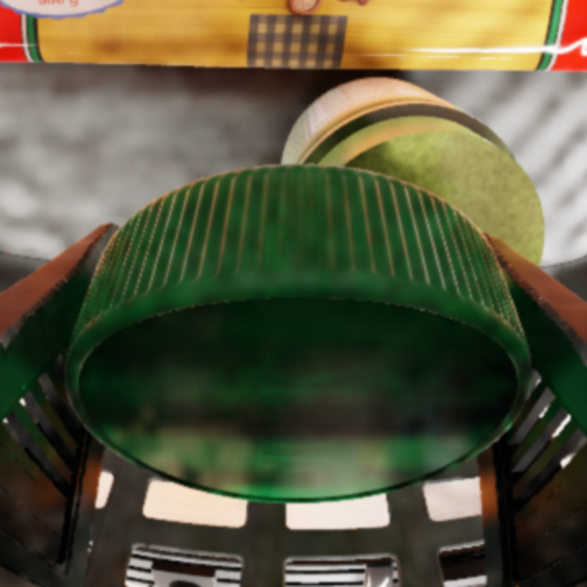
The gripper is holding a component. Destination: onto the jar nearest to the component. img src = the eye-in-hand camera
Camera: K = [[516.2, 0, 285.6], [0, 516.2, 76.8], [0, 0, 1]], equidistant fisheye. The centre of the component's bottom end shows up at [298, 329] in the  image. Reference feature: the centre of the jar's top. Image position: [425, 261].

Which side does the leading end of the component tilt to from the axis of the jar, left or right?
Right
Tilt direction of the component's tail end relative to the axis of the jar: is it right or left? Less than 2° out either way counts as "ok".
Left
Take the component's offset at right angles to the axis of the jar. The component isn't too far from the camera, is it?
No, it isn't.
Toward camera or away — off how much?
11.3 mm toward the camera.
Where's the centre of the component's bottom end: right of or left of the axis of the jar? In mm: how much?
Left, 26.7 mm
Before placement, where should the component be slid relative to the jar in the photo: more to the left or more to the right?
It should be slid more to the right.
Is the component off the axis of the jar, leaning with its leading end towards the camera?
Yes
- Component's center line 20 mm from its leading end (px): [297, 435]
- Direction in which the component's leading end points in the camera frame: [0.02, -0.42, 0.91]
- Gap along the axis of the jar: 29.9 mm
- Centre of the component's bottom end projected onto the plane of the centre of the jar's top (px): [296, 252]
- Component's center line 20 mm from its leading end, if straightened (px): [299, 409]
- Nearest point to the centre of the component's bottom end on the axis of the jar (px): [465, 334]
